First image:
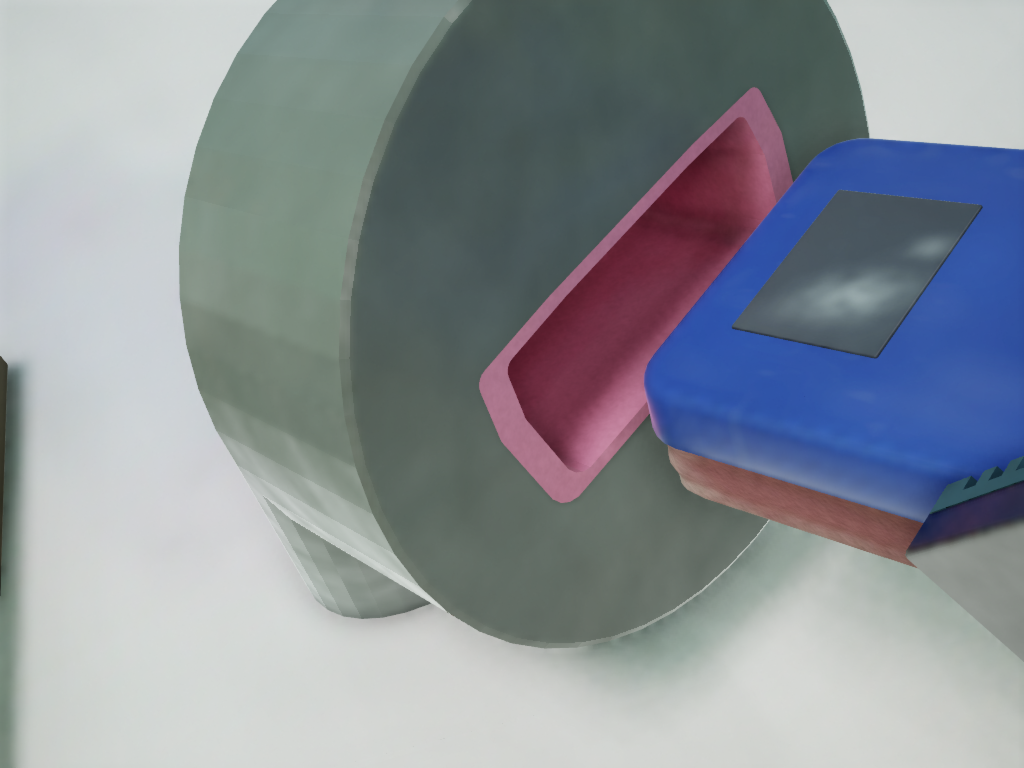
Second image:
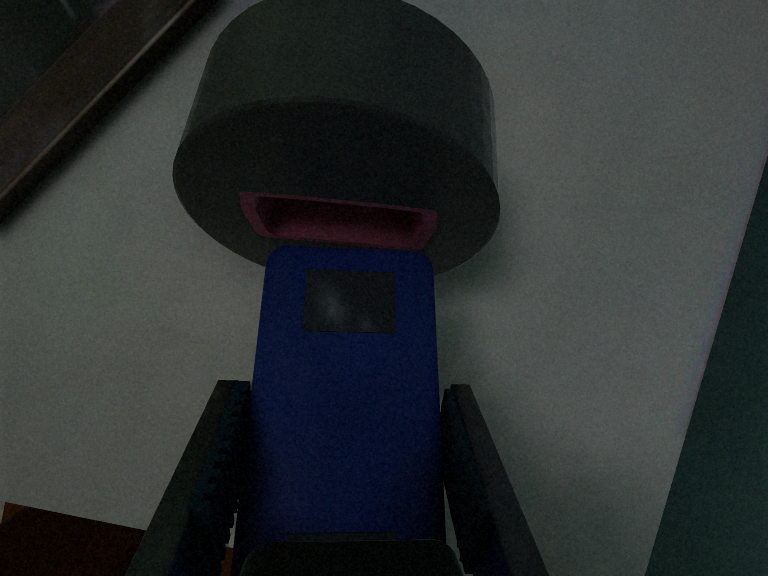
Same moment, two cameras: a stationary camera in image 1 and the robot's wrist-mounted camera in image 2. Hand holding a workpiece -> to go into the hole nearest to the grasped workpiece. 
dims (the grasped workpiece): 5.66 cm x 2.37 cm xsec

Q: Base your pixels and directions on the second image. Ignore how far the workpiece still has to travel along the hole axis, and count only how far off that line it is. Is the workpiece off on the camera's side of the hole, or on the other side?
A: the other side
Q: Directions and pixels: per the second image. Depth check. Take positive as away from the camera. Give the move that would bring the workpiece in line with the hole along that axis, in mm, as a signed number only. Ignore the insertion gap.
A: -5
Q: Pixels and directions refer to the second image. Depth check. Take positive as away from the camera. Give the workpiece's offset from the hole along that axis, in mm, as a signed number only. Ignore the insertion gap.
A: +5
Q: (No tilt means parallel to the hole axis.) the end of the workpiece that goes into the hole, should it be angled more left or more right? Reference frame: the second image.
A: right
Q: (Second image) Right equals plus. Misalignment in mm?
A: 5 mm
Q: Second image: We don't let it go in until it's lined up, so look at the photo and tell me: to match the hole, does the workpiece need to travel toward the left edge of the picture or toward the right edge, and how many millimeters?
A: Toward the left edge, 5 mm
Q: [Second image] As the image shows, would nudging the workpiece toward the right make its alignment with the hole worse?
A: Yes
